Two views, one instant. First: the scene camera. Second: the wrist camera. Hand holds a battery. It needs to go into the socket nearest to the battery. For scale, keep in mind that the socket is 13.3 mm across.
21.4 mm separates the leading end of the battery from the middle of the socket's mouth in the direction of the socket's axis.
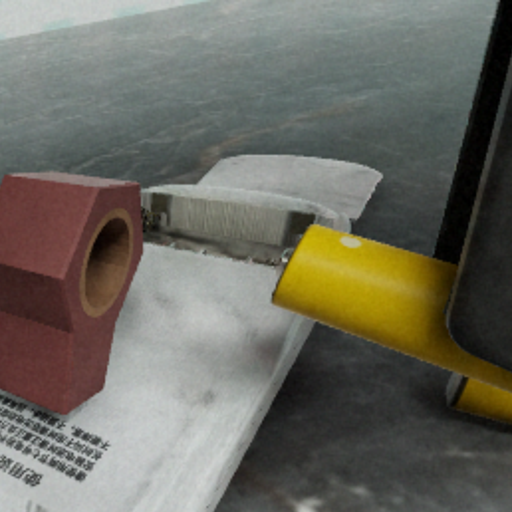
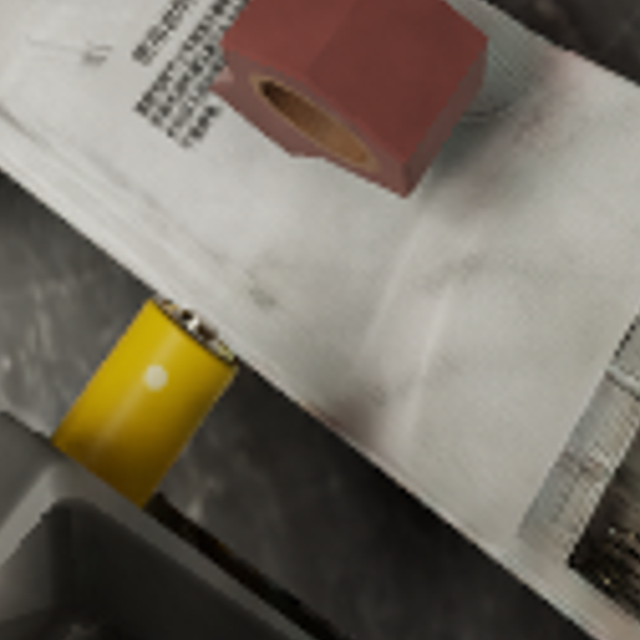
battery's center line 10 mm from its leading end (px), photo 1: (374, 292)
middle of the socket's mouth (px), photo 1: (108, 264)
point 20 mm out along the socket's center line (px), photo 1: (255, 297)

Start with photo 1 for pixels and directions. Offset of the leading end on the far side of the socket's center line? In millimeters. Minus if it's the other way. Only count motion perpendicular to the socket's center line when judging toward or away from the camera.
-0.3
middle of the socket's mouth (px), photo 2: (312, 123)
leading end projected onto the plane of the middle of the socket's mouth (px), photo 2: (335, 128)

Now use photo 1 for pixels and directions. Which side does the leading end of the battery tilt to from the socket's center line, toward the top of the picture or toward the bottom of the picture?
up

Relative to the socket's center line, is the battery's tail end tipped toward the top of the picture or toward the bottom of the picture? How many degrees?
8° down
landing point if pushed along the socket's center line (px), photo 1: (116, 230)

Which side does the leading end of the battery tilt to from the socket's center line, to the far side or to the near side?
near side

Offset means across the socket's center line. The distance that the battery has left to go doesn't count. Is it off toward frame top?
Yes

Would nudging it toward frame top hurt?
Yes
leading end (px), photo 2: (204, 318)
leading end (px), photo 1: (280, 261)
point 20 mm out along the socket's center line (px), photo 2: (194, 293)
